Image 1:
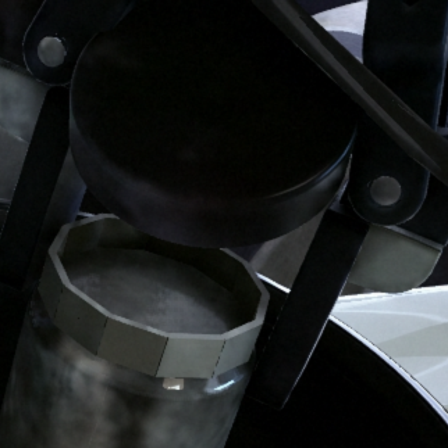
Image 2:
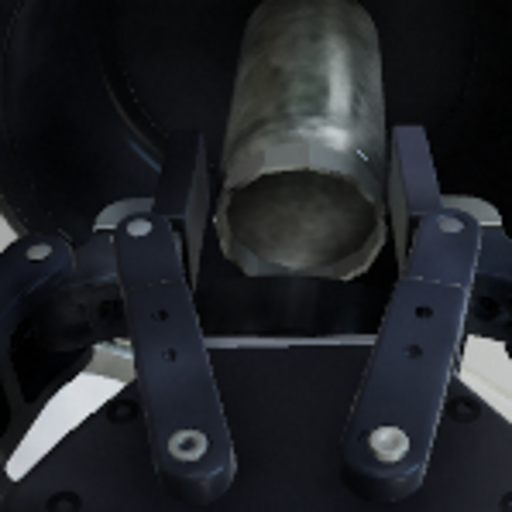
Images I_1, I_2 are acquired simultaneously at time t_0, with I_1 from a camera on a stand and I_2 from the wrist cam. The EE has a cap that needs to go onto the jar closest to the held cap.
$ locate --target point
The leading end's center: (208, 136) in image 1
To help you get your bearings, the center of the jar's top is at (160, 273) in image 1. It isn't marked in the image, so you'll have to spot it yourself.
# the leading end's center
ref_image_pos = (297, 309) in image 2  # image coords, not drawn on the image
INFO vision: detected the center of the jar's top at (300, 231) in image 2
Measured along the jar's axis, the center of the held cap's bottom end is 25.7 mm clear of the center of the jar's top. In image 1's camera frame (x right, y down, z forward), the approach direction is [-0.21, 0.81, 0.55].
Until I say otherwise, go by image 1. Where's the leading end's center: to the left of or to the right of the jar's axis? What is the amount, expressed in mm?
Right, 1 mm
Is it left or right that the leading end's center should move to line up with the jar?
Left
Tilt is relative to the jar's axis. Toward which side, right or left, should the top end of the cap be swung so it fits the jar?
right
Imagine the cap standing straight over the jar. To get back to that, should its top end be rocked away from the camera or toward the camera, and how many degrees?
Away from the camera, 26 degrees.
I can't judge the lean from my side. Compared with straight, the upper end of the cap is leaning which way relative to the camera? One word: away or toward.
toward
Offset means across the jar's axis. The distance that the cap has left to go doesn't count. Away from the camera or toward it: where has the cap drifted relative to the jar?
Away from it
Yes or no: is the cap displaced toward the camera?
No
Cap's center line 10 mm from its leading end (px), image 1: (215, 94)
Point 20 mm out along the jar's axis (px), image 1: (193, 170)
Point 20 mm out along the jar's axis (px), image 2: (296, 294)
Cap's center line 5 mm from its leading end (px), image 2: (295, 333)
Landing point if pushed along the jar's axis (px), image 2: (301, 225)
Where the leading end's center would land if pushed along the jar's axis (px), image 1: (165, 270)
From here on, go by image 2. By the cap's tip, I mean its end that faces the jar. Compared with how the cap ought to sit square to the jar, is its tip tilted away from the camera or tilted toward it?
Toward it
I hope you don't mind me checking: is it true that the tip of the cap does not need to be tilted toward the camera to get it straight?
Yes
